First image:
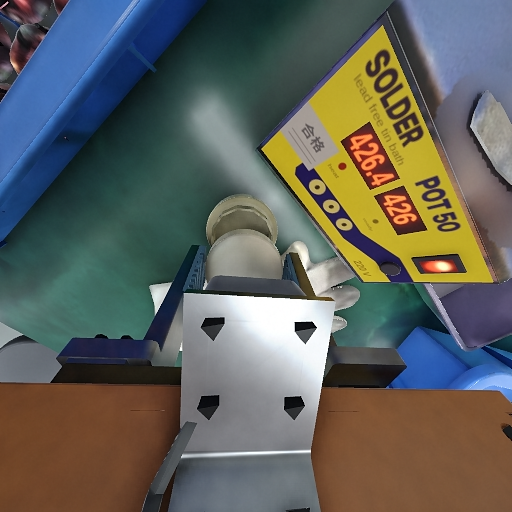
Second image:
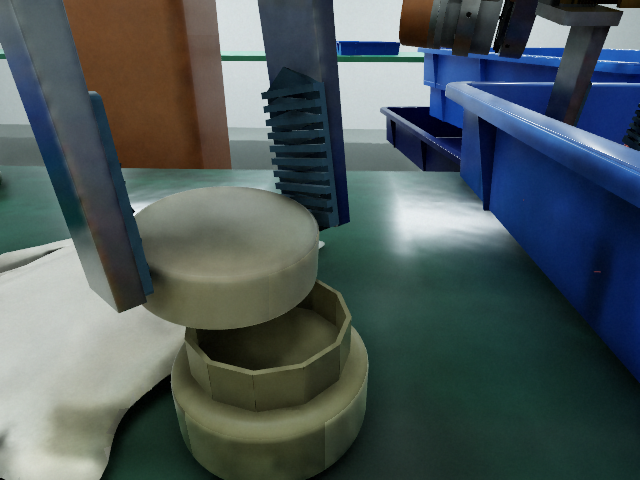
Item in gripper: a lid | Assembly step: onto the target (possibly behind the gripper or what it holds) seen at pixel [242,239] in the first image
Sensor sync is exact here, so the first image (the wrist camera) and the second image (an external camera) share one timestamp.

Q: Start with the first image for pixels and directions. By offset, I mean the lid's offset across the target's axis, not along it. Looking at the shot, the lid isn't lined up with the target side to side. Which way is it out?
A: Right
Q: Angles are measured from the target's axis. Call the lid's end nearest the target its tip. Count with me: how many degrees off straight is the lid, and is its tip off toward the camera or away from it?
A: 6 degrees, away from the camera.
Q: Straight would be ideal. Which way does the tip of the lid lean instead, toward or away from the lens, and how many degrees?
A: Away from the lens, 6°
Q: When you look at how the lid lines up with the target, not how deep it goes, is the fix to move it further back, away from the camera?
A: No
